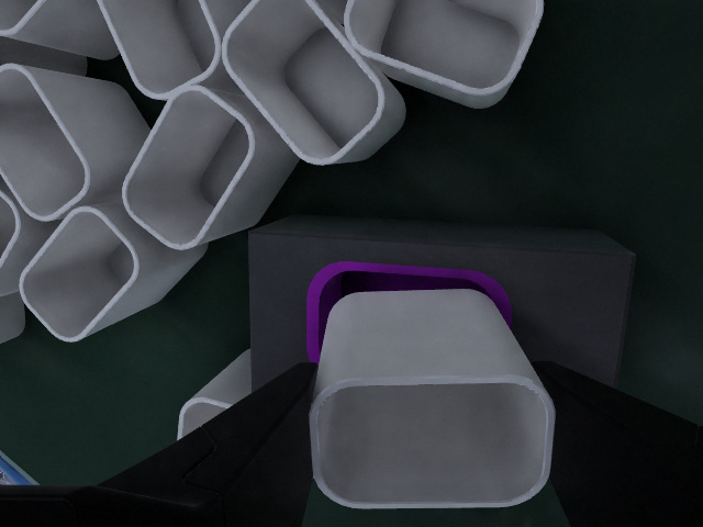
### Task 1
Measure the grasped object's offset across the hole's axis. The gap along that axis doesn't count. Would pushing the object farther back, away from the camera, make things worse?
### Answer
No

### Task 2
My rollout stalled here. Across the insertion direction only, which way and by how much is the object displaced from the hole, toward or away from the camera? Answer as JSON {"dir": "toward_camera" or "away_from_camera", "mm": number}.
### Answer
{"dir": "toward_camera", "mm": 1}

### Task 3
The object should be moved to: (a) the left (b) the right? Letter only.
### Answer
a

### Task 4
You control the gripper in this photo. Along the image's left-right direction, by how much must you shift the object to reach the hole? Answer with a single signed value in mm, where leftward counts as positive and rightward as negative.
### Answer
+3 mm

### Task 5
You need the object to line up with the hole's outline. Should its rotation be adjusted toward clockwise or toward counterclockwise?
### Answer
It should be adjusted toward clockwise.

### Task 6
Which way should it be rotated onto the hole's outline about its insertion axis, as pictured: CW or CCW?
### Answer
CW

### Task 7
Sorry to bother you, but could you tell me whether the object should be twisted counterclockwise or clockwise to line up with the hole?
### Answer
Clockwise

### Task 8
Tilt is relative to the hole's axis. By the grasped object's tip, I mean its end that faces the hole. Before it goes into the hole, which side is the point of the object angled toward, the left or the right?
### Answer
It's angled toward the left.

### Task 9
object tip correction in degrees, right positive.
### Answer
12

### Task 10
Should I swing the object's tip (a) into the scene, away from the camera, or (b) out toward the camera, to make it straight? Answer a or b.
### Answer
a

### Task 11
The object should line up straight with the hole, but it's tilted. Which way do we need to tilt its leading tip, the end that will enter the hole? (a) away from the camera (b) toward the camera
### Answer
a

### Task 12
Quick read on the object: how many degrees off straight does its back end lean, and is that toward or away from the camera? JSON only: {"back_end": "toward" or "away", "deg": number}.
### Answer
{"back_end": "away", "deg": 2}
